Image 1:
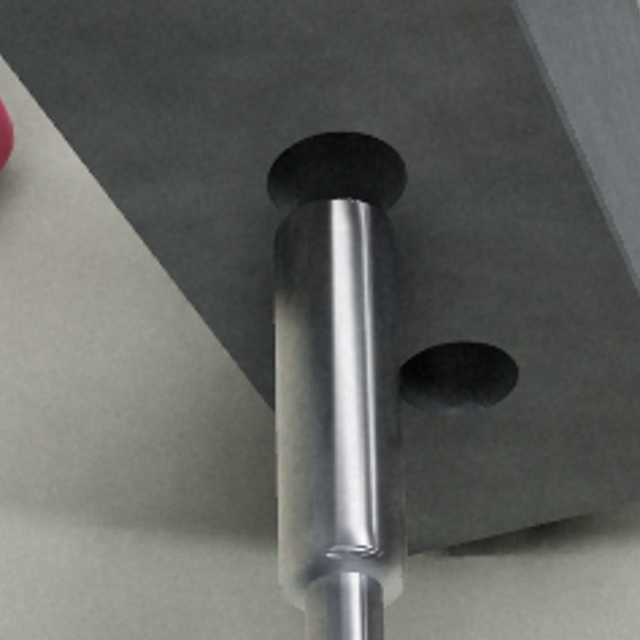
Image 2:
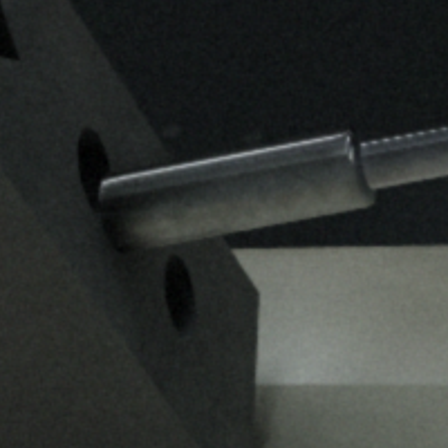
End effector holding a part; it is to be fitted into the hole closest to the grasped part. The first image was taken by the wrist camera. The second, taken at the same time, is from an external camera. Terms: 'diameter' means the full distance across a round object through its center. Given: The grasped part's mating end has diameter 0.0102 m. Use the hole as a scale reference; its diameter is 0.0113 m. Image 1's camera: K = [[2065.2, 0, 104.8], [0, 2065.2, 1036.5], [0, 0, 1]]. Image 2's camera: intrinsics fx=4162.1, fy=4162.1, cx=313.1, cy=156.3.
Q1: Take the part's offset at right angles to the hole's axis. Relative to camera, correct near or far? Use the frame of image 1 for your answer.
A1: Near
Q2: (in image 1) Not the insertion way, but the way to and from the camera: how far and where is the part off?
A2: 6.4 mm too far from the camera
